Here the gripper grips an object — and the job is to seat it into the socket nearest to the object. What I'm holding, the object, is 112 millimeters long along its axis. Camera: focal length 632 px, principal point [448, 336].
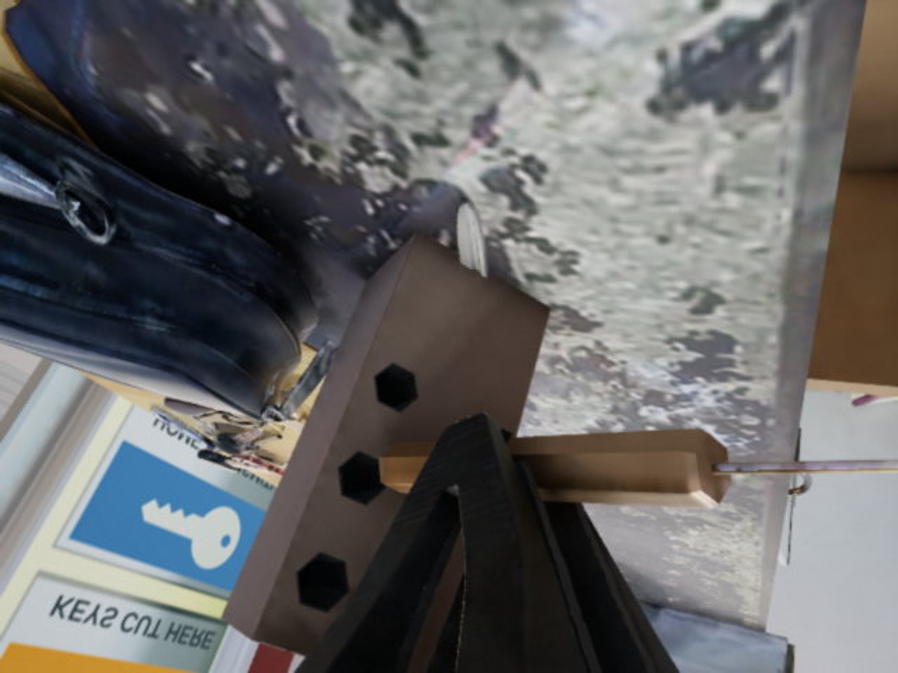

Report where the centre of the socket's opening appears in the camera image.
[362, 477]

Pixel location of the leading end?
[394, 467]

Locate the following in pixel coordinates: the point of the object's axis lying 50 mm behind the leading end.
[557, 467]

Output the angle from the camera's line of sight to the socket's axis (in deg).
20.1°

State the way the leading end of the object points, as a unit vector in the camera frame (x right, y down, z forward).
[-0.62, 0.16, 0.77]

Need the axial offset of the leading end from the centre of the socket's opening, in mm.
9.2 mm

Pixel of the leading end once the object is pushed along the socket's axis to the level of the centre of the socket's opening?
[380, 471]

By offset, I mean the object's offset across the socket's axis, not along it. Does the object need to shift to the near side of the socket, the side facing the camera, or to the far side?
near

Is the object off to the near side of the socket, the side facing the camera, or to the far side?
far

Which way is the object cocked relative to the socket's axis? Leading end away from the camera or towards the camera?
towards

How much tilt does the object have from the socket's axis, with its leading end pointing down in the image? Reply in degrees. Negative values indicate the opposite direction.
-7.5
